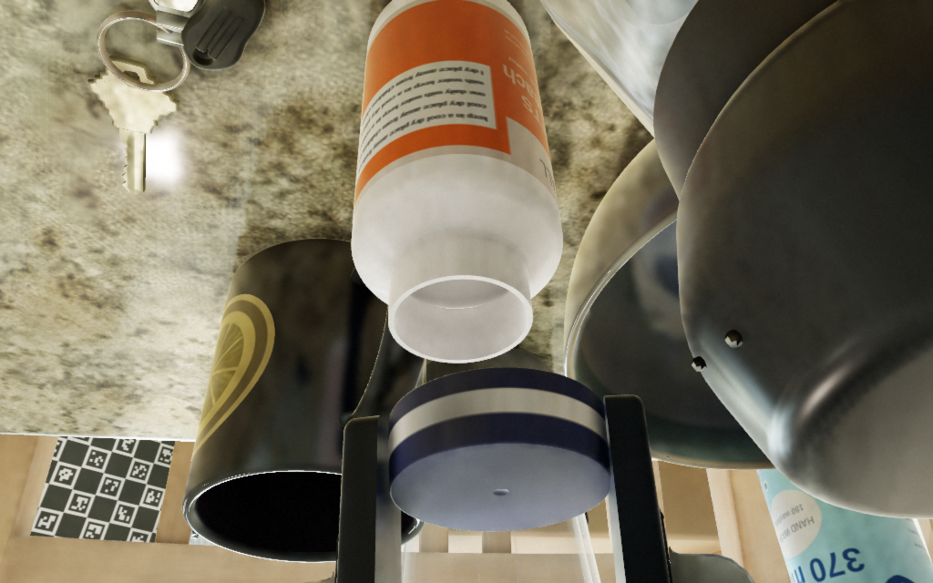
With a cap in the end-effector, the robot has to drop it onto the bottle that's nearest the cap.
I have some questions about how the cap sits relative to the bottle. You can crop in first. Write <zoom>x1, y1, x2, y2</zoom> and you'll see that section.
<zoom>190, 80, 680, 570</zoom>
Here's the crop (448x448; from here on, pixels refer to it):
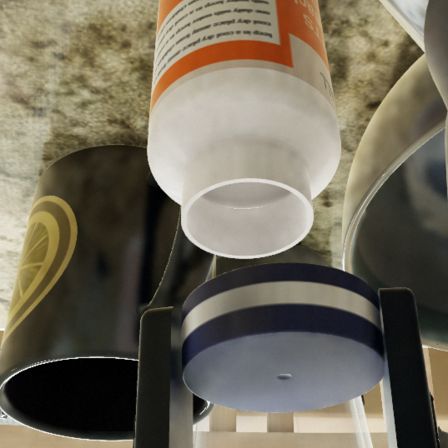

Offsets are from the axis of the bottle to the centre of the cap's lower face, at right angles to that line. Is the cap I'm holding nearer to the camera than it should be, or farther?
It's nearer than it should be.

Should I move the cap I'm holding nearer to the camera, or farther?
I should move it farther.

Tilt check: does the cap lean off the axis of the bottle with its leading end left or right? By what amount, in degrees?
right, 1°

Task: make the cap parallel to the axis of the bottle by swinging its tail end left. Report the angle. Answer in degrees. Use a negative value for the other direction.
-1

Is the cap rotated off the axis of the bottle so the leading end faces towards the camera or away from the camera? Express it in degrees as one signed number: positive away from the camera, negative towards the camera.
-1

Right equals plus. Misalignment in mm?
6.1 mm

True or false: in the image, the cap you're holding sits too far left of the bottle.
False

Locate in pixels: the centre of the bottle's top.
(247, 221)

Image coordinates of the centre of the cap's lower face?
(280, 313)

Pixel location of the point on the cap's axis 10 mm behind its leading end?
(283, 360)

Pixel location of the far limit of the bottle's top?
(250, 258)

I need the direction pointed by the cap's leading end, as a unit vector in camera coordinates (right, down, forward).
[-0.03, -0.79, 0.61]

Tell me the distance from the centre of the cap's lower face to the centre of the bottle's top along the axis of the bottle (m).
0.0294 m

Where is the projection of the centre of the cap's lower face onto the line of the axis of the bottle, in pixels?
(252, 332)

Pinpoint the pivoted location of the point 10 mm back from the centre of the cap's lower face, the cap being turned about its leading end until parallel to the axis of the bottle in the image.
(284, 359)
